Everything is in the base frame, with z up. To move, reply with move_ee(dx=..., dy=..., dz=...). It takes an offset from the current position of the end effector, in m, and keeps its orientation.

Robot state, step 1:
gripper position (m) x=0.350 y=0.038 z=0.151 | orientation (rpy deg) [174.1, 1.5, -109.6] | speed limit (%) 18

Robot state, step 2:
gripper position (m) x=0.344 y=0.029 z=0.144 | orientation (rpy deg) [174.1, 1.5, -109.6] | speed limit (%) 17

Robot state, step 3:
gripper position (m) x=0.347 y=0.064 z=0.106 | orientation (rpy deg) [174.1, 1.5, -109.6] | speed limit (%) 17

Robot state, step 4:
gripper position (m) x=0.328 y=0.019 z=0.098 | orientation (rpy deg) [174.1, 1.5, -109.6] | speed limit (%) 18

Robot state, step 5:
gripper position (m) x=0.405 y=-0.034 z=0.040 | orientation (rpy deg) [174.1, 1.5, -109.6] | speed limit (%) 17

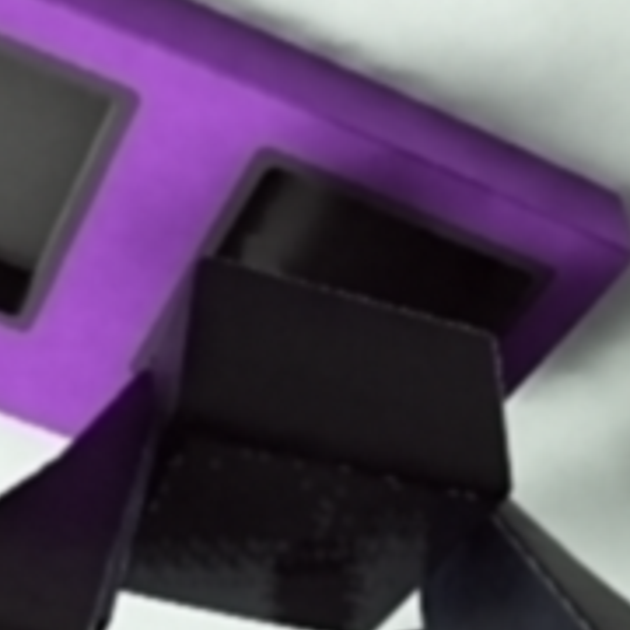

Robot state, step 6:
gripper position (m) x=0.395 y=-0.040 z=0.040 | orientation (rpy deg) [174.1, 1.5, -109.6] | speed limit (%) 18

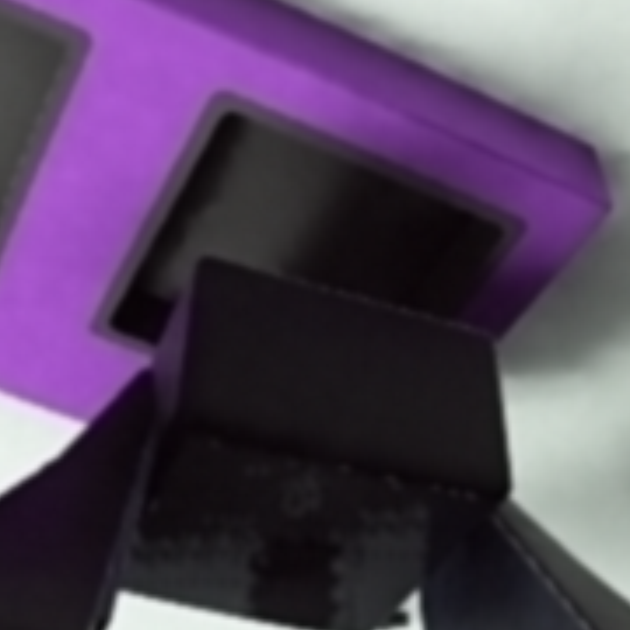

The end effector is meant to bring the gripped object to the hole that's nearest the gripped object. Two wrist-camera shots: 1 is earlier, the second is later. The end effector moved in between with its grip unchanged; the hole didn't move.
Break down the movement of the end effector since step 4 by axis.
x=0.067 y=-0.059 z=-0.058
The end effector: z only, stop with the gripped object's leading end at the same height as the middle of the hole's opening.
move_ee(dx=0.000, dy=0.000, dz=-0.017)
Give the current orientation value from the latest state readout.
[174.1, 1.5, -109.6]
